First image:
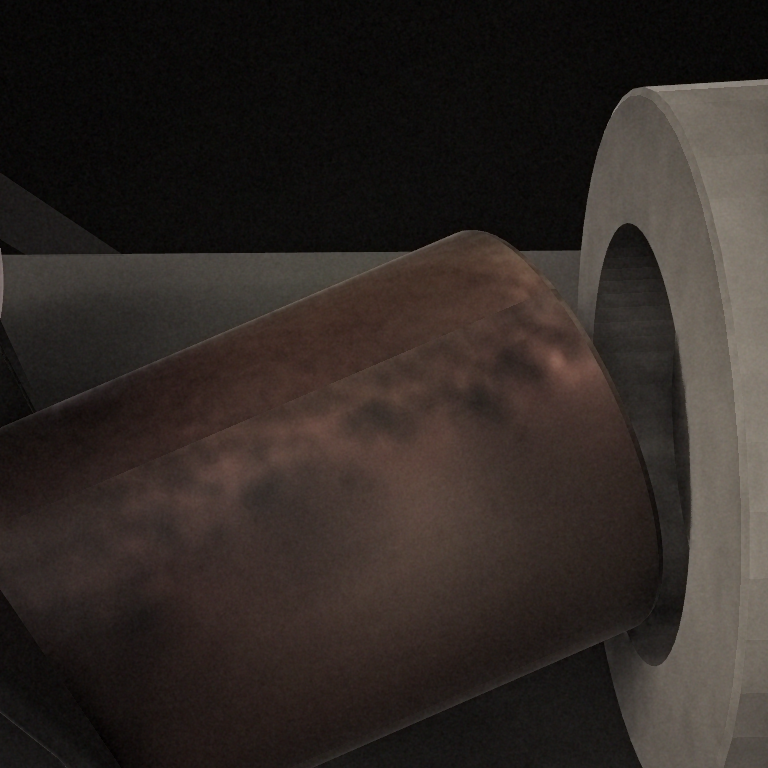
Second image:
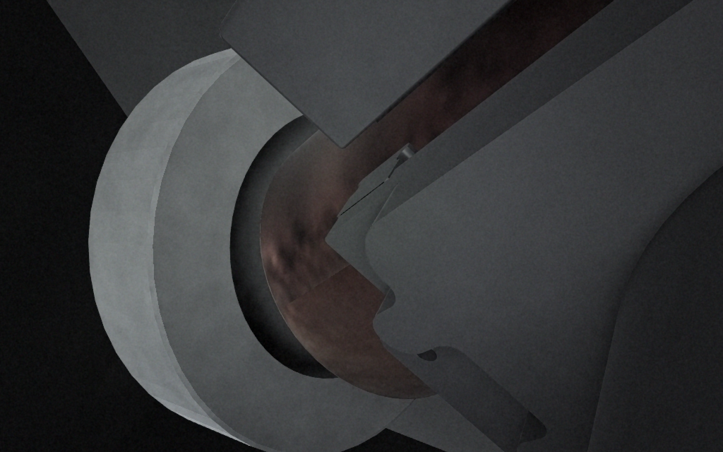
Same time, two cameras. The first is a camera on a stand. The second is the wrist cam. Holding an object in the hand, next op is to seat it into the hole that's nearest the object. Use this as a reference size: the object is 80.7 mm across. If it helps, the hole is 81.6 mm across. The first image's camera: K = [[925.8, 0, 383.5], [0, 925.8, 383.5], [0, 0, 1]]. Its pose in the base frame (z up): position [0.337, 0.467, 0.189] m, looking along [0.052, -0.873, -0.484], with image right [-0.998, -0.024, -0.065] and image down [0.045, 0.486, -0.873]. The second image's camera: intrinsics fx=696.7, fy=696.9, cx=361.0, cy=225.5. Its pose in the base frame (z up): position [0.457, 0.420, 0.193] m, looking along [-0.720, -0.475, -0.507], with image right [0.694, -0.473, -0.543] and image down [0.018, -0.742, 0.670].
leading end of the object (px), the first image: (535, 428)
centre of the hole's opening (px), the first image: (630, 441)
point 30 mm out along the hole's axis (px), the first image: (471, 447)
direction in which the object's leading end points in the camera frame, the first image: [0.90, -0.36, 0.22]
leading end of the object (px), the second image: (387, 258)
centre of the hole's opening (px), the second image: (343, 243)
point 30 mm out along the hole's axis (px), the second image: (417, 247)
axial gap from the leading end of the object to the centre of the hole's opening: 17.5 mm
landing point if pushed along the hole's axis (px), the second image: (346, 255)
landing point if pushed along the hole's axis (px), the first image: (626, 424)

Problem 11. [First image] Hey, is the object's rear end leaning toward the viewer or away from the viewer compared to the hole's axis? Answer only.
toward

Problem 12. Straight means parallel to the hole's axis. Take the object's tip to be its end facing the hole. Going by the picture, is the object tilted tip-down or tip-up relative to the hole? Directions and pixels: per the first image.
tip-up

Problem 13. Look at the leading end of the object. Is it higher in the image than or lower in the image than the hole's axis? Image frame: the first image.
higher

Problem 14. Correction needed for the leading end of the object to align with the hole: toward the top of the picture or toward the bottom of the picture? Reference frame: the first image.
down

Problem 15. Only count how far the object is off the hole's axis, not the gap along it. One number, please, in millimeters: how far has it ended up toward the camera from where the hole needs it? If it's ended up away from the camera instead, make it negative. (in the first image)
-1.9 mm

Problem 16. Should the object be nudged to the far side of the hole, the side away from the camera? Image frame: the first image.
No

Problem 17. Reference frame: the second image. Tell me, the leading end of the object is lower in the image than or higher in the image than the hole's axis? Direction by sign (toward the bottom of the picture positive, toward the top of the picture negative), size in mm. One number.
3.5

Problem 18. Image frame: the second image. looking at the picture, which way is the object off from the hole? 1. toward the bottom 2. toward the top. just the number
1
